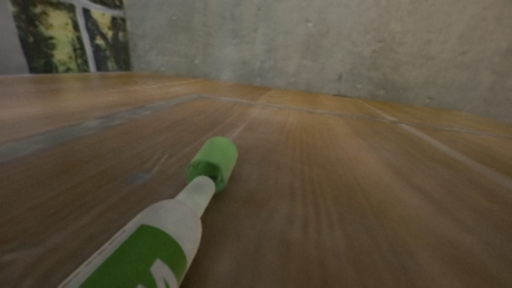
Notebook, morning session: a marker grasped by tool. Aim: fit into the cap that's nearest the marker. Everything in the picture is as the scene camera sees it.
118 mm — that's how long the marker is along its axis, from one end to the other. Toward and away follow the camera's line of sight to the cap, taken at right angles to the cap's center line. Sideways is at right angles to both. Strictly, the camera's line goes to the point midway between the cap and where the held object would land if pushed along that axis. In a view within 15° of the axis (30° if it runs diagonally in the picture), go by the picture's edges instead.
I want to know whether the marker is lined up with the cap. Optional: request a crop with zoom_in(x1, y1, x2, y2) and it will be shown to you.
zoom_in(170, 120, 290, 240)
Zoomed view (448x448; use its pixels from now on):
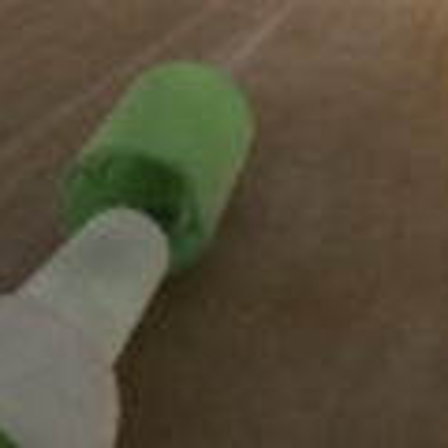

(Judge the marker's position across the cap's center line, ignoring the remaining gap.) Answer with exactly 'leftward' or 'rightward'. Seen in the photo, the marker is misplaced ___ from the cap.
rightward

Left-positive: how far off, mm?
-2.4 mm

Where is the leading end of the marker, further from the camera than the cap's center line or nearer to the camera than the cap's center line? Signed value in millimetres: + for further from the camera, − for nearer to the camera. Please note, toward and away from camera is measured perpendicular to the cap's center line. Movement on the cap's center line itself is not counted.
-3.0

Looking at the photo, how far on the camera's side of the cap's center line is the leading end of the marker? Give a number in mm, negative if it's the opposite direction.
+3.0

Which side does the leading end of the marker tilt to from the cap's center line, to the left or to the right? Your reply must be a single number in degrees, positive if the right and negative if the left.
+5

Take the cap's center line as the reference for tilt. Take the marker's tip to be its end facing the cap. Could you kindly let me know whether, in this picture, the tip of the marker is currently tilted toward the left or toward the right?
The tip is tilted toward the right.

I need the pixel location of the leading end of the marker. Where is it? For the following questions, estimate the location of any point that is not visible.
(163, 212)

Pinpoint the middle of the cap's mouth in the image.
(133, 215)

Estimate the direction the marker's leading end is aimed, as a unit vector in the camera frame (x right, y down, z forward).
[0.16, -0.31, 0.94]

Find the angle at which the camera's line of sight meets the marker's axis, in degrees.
34 degrees

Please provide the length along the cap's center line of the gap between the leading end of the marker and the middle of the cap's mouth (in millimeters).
1.7 mm

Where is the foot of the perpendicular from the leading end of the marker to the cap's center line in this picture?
(128, 224)

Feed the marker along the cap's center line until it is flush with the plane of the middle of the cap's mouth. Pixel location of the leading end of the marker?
(167, 203)

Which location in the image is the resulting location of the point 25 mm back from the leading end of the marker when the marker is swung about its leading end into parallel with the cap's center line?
(70, 389)
